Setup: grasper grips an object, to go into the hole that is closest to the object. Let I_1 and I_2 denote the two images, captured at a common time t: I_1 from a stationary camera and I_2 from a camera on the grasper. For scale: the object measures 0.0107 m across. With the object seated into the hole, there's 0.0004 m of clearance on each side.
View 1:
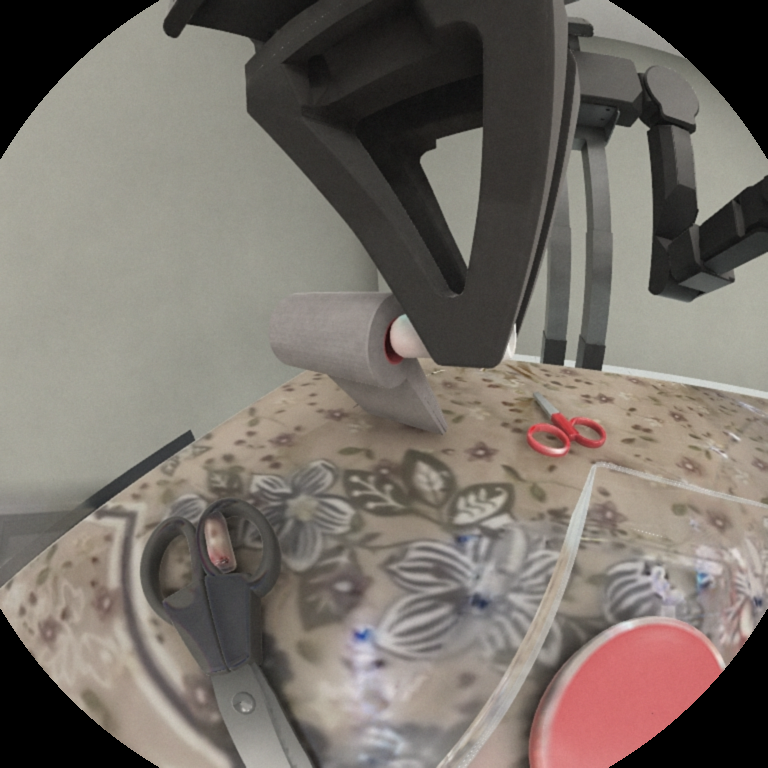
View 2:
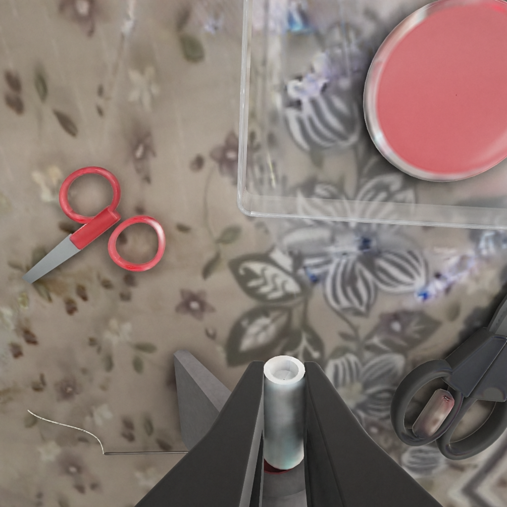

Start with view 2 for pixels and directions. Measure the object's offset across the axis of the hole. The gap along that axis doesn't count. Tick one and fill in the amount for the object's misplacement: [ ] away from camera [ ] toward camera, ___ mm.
Toward camera, 2 mm
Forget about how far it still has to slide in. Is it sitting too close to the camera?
Yes
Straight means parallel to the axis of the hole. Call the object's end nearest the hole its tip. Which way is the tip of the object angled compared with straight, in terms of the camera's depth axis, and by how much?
Away from the camera, 7°
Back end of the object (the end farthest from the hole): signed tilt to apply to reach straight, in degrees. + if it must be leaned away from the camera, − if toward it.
7°
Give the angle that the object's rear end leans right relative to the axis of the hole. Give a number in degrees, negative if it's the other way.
0
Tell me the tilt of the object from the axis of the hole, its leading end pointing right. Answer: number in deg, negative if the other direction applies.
0
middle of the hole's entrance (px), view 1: [397, 340]
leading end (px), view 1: [400, 336]
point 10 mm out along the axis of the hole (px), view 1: [431, 345]
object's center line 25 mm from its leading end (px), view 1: [497, 335]
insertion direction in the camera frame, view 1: [-0.82, -0.18, 0.55]
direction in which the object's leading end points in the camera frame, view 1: [-0.80, -0.07, 0.59]
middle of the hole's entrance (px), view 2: [274, 454]
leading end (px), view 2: [283, 453]
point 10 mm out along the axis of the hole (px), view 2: [274, 423]
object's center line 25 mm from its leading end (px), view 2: [284, 380]
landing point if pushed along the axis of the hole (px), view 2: [283, 460]
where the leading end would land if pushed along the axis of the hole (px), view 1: [392, 335]
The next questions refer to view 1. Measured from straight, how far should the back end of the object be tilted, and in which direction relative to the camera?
2°, away from the camera
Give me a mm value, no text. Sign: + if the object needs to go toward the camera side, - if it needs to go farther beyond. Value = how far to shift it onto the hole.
-3
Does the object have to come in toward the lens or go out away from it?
out
